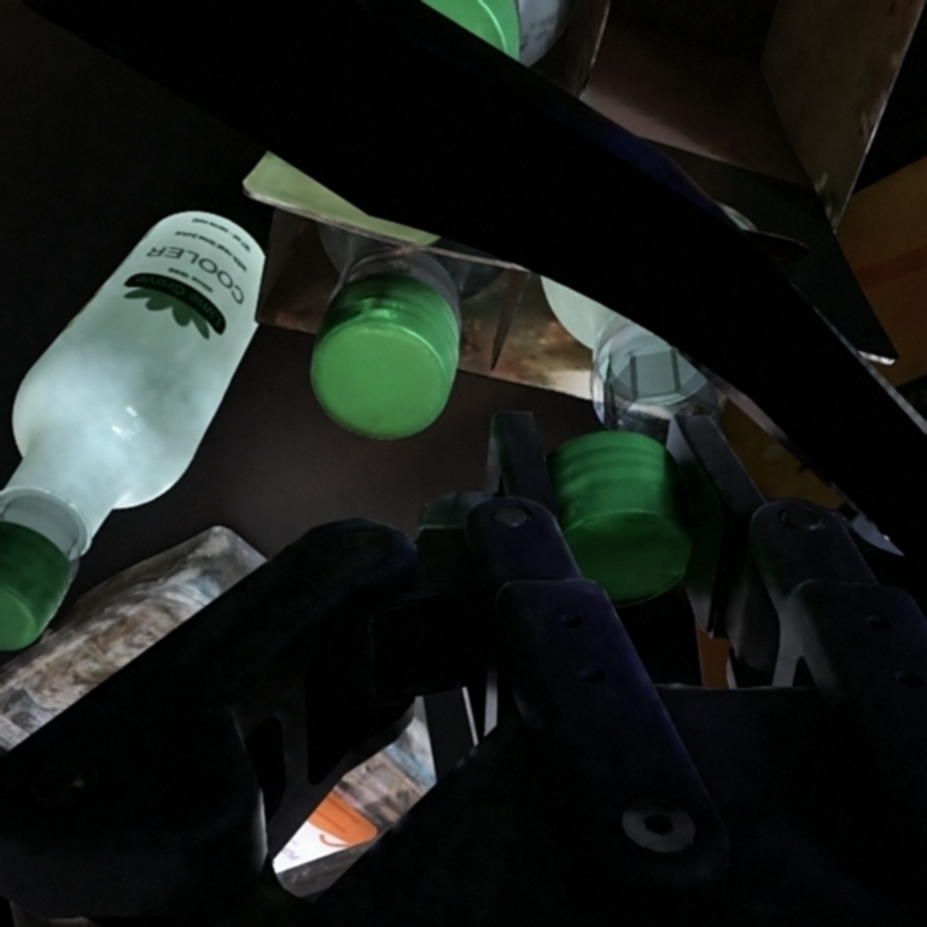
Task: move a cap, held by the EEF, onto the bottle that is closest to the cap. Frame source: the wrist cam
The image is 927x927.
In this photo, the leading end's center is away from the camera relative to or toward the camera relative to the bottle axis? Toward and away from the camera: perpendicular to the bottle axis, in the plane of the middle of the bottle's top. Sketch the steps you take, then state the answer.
Leading end at x=603, y=481, bottle at x=664, y=436
Gap along the axis ≈ 10.2 mm
Pushed straight on, it lands at x=602, y=446
Its miss has a component of 5.7 px away from the camera
Scale that way ≈ 4.6 px/mm
Offset = 5.7 / 4.6 = 1.2 mm
=> Away
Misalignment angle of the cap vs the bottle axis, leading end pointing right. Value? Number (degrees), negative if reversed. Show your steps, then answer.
Leading end at x=603, y=481
10 mm back along its center line: x=611, y=527
If it were straight, that would be at x=604, y=520
The difference has a component of 6.4 px right
At about 6.25 px/mm, that's 6.4 / 6.25 = 1.0 mm
Its tail end leans asin(1.0 / 10) = 6° that way, so its leading end points left
=> -6
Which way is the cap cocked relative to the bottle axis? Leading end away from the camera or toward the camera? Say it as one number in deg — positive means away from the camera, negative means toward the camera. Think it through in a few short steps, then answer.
Leading end at x=603, y=481
10 mm back along its center line: x=611, y=527
If it were straight, that would be at x=604, y=520
The difference has a component of 7.8 px away from the camera
At about 4.71 px/mm, that's 7.8 / 4.71 = 1.7 mm
Its tail end leans asin(1.7 / 10) = 10° that way, so its leading end points toward the camera
=> -10
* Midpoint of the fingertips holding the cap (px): x=598, y=466
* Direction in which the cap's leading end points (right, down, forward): [-0.03, -0.72, 0.70]
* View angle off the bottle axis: 36°
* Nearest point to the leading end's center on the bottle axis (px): x=668, y=472
